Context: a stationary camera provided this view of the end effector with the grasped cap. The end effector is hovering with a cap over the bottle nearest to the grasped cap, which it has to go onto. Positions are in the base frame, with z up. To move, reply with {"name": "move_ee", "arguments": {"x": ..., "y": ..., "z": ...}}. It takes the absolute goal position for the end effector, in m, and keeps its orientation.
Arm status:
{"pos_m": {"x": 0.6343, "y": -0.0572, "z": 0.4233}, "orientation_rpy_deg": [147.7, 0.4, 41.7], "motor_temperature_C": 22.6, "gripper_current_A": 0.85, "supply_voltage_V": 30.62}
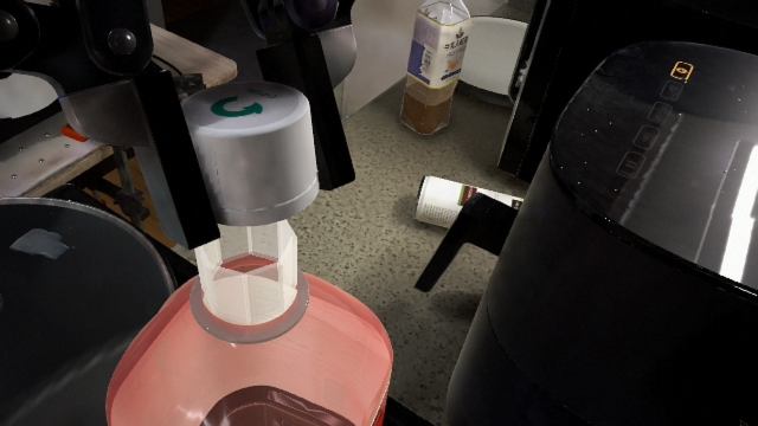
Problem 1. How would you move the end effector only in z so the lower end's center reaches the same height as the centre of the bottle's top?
{"name": "move_ee", "arguments": {"x": 0.6343, "y": -0.0572, "z": 0.4095}}
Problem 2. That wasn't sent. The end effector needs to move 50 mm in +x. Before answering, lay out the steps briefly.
Now at {"x": 0.6343, "y": -0.0572, "z": 0.4233}
Move by {"x": 0.0500, "y": 0.0000, "z": 0.0000}
x: 0.6343 + 0.0500 = 0.6843
y: -0.0572 + 0.0000 = -0.0572
z: 0.4233 + 0.0000 = 0.4233
Answer: {"name": "move_ee", "arguments": {"x": 0.6843, "y": -0.0572, "z": 0.4233}}
